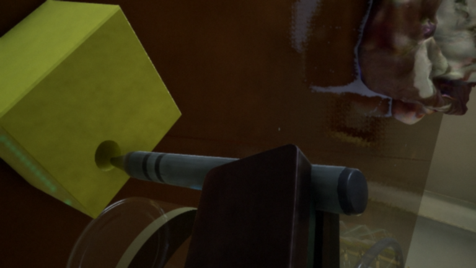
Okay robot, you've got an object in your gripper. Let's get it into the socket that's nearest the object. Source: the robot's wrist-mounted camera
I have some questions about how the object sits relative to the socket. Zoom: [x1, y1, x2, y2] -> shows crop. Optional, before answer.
[60, 80, 200, 220]
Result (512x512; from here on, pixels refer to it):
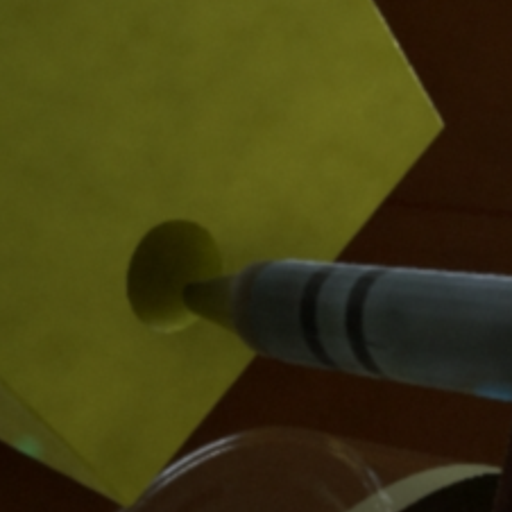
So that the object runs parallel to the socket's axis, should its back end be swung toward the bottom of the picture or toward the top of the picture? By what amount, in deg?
8° down
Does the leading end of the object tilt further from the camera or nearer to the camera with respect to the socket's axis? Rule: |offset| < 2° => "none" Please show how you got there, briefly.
If it were straight, the object would be seen about 42° from end-on
It's seen about 30° from end-on
Its back end leans 42 - 30 = 12° nearer to the camera, so its leading end points further from the camera
=> Further
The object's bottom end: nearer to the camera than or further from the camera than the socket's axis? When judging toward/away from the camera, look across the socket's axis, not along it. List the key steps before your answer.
Leading end at [193, 297], socket at [176, 274]
Gap along the axis ≈ 1.5 mm
Pushed straight in, it lands at [182, 292]
Its miss has a component of 13.3 px further from the camera
Scale that way ≈ 9.45 px/mm
Offset = 13.3 / 9.45 = 1.4 mm
=> Further
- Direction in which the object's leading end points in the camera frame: [-0.71, -0.01, 0.70]
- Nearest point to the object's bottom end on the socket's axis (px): [187, 278]
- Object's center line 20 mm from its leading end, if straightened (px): [363, 364]
